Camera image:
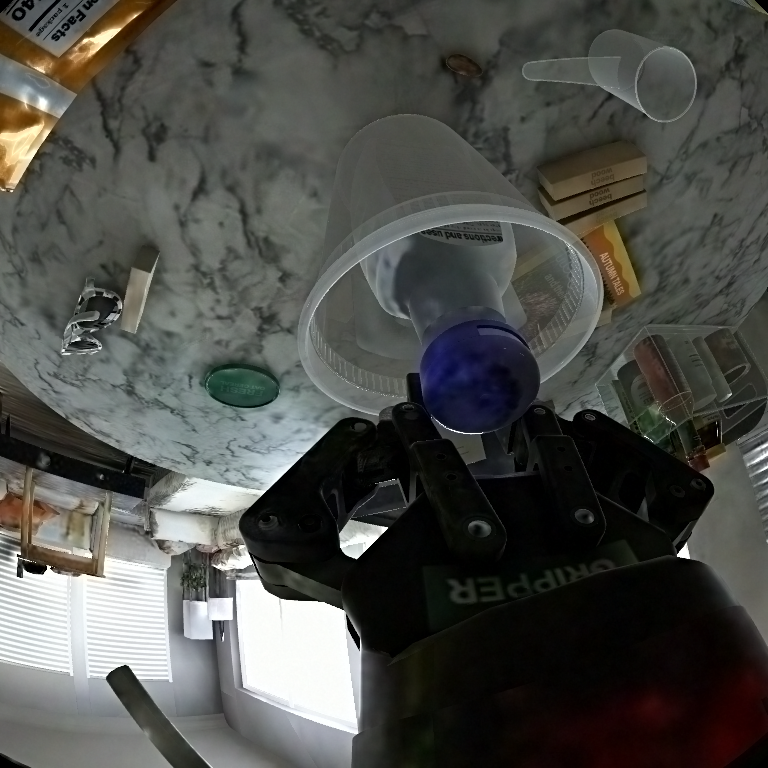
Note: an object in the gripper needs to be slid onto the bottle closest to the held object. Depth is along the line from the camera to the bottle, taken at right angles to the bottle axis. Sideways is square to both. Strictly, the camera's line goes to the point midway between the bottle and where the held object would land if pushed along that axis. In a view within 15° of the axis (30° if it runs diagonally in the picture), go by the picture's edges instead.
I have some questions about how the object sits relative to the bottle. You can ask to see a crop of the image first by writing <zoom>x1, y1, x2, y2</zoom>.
<zoom>390, 310, 550, 470</zoom>
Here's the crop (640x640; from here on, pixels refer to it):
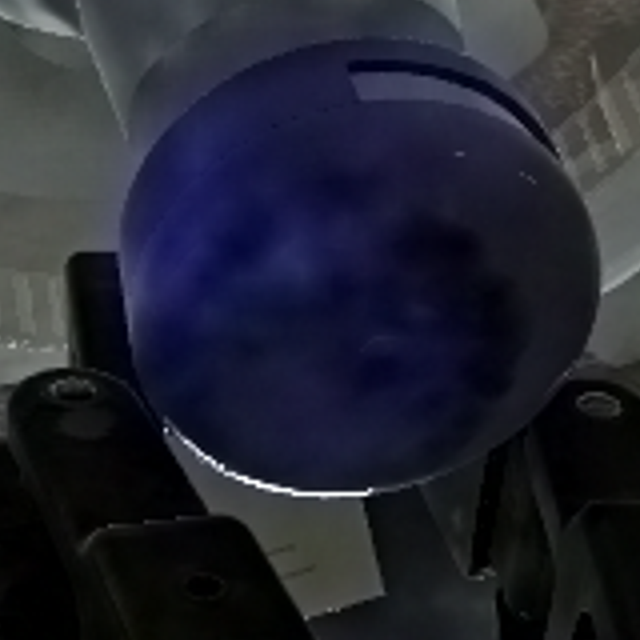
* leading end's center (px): (343, 231)
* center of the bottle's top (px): (299, 105)
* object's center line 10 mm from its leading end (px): (367, 306)
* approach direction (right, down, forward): [-0.11, -0.85, 0.52]
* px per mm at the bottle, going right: 11.5
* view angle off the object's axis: 40°
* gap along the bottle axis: 8 mm
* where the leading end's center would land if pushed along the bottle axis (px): (322, 158)
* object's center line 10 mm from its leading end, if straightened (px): (370, 329)

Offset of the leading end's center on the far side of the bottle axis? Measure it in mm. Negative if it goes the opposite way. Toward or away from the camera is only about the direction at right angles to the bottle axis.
9

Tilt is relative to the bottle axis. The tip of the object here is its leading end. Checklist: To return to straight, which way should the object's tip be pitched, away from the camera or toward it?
The tip should be pitched 19° toward the camera.

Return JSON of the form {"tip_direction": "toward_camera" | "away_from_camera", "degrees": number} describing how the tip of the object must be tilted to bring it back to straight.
{"tip_direction": "toward_camera", "degrees": 19}
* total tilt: 19°
